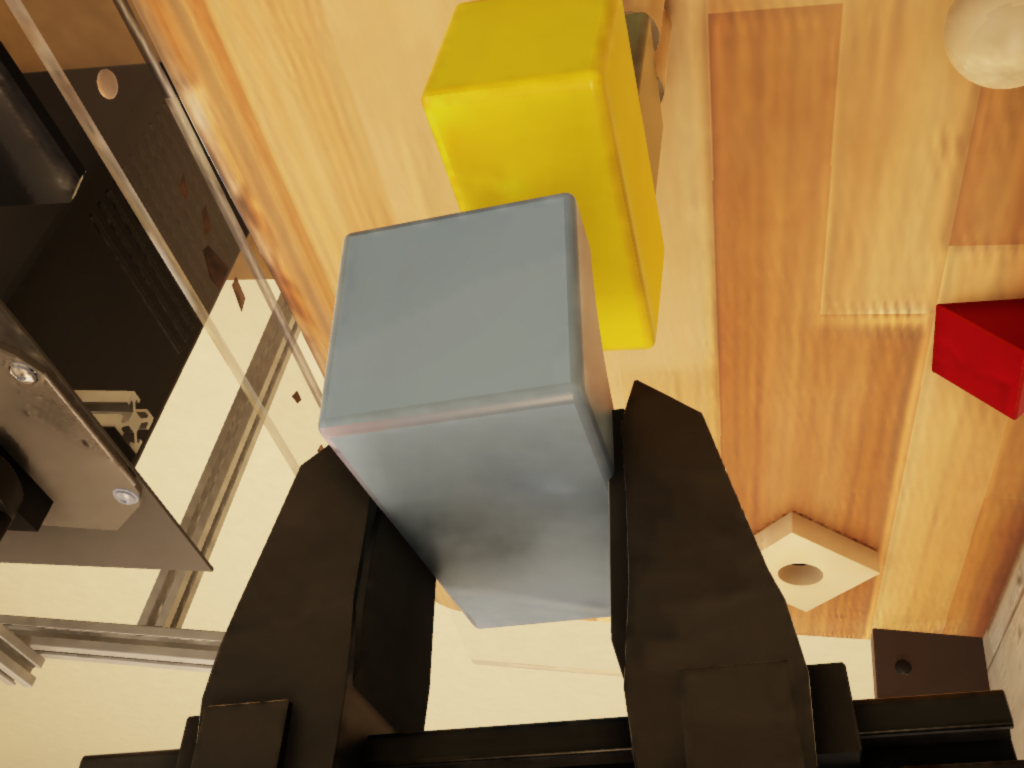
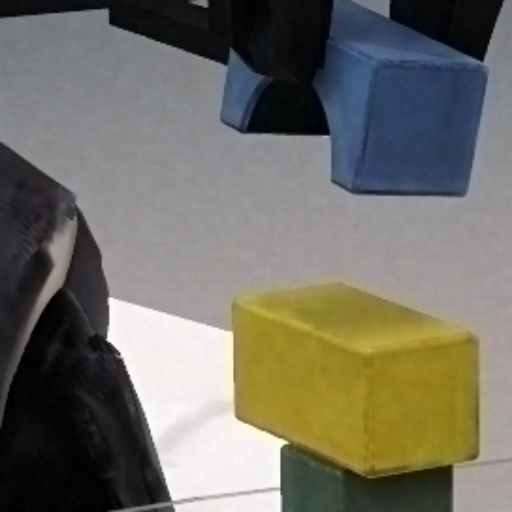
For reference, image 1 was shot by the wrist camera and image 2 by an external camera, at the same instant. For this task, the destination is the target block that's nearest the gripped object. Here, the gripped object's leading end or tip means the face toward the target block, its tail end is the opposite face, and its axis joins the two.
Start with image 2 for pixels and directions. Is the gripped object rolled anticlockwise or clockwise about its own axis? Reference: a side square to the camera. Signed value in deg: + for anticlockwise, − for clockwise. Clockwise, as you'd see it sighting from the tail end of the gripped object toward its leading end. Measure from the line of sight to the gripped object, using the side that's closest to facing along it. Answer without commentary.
33
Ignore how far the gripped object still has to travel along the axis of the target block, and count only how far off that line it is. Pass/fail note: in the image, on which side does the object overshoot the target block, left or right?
Left
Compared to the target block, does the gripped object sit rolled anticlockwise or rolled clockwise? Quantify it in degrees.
Anticlockwise, 1°
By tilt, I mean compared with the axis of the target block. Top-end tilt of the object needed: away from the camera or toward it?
The top end needs tilting 2° away from the camera.
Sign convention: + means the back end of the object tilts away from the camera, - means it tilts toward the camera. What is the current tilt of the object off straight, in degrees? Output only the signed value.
-2
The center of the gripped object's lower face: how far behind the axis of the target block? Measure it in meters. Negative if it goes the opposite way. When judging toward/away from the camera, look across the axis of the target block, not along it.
0.0073
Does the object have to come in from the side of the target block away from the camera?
Yes
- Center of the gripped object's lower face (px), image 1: (517, 352)
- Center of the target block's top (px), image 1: (548, 239)
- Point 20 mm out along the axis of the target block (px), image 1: (531, 324)
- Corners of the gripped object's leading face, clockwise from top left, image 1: (341, 229), (573, 185), (648, 444), (479, 467)
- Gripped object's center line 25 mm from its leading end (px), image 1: (517, 507)
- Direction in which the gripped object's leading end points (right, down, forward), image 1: [0.00, -0.82, 0.57]
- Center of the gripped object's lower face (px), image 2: (340, 159)
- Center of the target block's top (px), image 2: (353, 313)
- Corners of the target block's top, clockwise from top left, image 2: (228, 295), (341, 279), (482, 332), (366, 349)
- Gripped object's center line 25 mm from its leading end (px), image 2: (359, 48)
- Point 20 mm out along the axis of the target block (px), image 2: (352, 223)
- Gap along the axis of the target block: 0.0327 m
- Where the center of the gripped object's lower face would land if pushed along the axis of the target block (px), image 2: (342, 306)
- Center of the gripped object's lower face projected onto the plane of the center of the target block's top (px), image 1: (548, 204)
